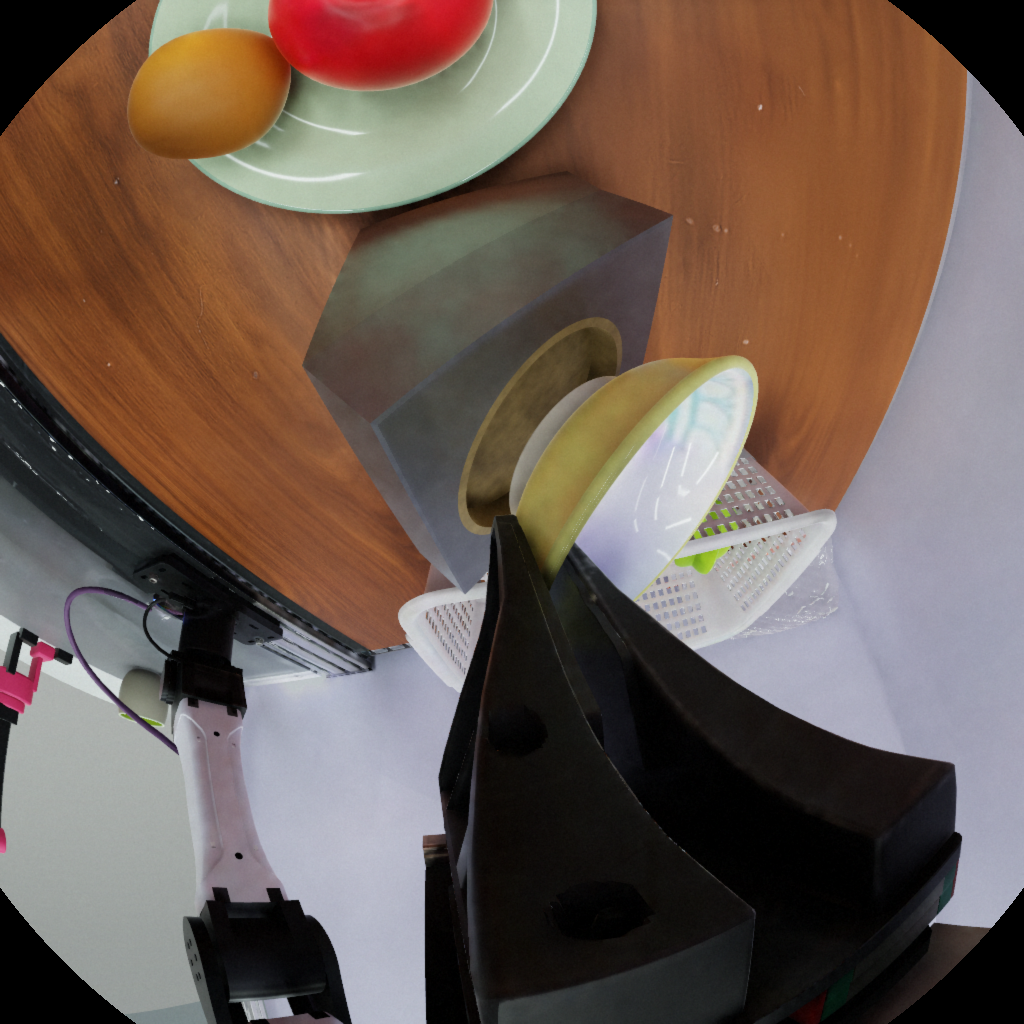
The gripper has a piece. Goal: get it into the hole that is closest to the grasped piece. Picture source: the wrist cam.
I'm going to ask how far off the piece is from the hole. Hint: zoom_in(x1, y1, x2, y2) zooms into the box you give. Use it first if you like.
zoom_in(360, 280, 750, 670)
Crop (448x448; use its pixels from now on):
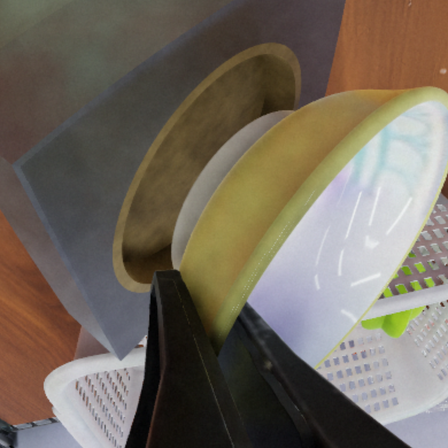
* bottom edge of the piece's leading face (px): (191, 286)
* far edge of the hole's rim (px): (251, 199)
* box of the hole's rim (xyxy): [122, 53, 295, 283]
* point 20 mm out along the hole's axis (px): (267, 208)
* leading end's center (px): (249, 203)
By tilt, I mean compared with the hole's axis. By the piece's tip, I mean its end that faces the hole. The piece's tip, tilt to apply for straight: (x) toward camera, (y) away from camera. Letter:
x
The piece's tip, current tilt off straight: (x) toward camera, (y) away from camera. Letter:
y
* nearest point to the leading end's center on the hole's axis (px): (250, 197)
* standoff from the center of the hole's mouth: 1.3 cm
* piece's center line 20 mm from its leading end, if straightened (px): (298, 237)
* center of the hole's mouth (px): (218, 176)
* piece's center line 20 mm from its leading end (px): (295, 236)
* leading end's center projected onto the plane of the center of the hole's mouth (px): (219, 182)
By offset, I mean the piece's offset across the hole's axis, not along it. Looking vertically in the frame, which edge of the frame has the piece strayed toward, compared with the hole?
The bottom edge
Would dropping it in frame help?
No
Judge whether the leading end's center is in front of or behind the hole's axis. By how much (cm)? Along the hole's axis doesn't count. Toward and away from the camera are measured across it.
0.4 cm behind
